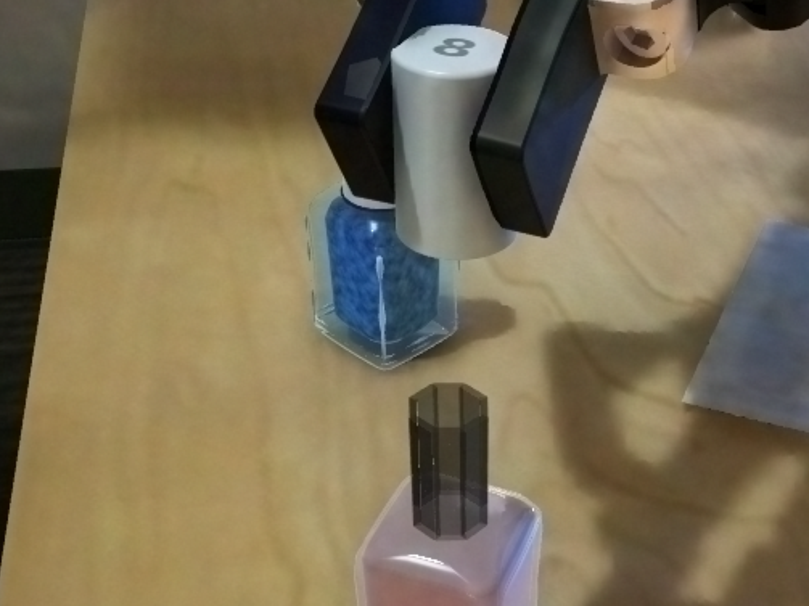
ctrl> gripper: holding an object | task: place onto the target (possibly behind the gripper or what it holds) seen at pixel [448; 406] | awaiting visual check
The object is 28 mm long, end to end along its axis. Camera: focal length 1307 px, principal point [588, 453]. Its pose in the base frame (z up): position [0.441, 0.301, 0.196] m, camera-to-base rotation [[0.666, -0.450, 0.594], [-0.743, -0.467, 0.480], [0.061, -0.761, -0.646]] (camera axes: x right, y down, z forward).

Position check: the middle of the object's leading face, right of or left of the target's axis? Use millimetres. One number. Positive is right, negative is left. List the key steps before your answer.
Lower end at [457, 229], target at [448, 406]
Gap along the axis ≈ 31.1 mm
Pushed straight on, it lands at [458, 396]
Its miss has a component of 9.7 px right
Scale that way ≈ 6.25 px/mm
Offset = 9.7 / 6.25 = 1.6 mm
Final answer: 1.6

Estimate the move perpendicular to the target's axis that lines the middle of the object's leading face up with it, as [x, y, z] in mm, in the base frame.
[-2.9, -0.8, 0.0]

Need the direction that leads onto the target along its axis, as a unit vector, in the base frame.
[0.00, 0.00, -1.00]

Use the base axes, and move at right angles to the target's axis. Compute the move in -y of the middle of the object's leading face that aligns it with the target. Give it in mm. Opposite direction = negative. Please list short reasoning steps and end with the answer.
Move right ≈ -1.6 mm, along [0.73, -0.69, 0.00]
Move away from the camera ≈ -2.6 mm, along [0.69, 0.73, 0.00]
y: -1.6 × -0.69 + -2.6 × 0.73 = -0.8 mm
Final answer: 0.8

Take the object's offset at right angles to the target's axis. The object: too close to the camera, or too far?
Too far

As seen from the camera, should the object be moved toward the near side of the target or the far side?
near

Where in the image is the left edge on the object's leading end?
[395, 229]

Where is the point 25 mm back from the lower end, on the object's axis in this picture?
[455, 65]

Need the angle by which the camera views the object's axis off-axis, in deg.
60 degrees

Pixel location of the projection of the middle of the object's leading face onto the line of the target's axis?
[446, 238]
